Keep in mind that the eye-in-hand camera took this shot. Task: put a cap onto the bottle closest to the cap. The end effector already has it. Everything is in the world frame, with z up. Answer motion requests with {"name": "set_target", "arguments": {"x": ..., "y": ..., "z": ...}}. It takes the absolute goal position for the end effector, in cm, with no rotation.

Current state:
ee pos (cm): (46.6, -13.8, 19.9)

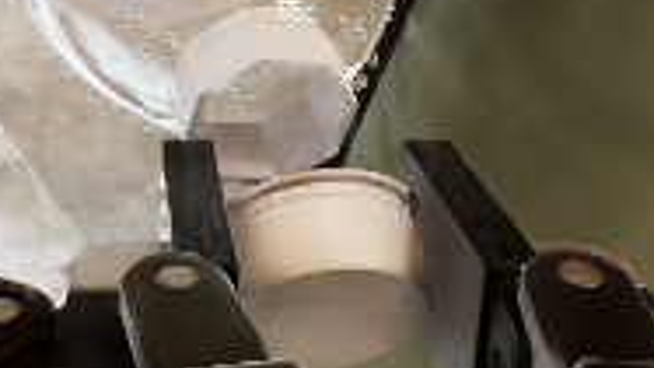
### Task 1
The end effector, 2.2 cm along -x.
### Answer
{"name": "set_target", "arguments": {"x": 44.4, "y": -13.8, "z": 19.9}}
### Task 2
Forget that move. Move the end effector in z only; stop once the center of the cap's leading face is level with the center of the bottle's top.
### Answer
{"name": "set_target", "arguments": {"x": 46.6, "y": -13.8, "z": 18.8}}
